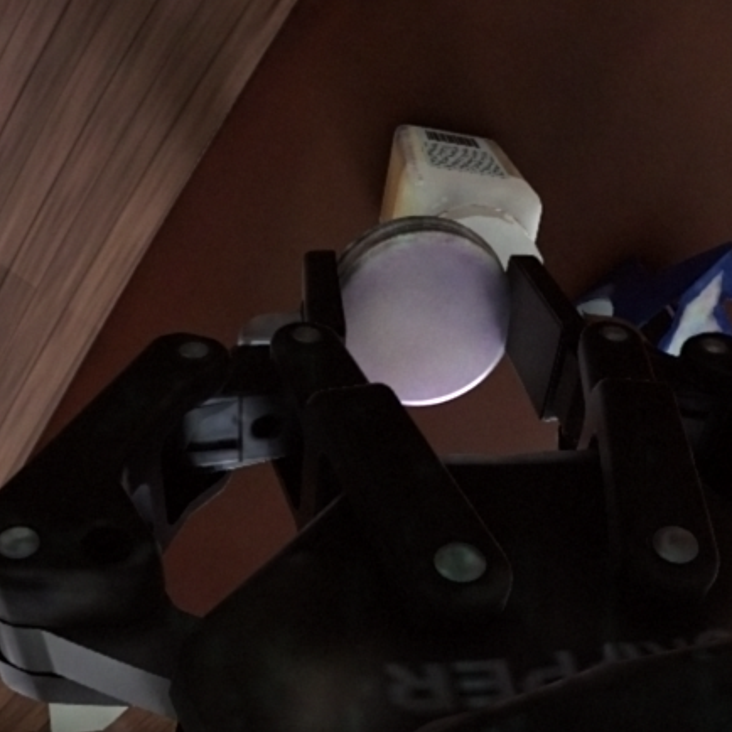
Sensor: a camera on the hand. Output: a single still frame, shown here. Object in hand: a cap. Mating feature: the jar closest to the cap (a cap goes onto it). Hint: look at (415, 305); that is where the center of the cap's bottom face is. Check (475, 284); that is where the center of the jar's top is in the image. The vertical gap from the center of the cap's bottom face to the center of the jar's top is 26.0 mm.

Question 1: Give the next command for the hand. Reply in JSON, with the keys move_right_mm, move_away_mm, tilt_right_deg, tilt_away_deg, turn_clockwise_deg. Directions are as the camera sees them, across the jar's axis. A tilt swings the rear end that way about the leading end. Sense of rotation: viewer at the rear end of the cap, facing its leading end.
{"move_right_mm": 15.8, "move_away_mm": 10.7, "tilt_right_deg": -6, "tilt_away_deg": 1, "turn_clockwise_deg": 0}
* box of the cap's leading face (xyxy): [321, 215, 507, 387]
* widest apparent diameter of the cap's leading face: 189 px
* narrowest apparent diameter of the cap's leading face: 170 px
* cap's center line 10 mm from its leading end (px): (423, 322)
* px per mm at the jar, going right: 3.7
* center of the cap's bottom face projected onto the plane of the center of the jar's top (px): (409, 264)
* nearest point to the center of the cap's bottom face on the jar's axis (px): (490, 326)
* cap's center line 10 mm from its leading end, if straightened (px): (419, 324)
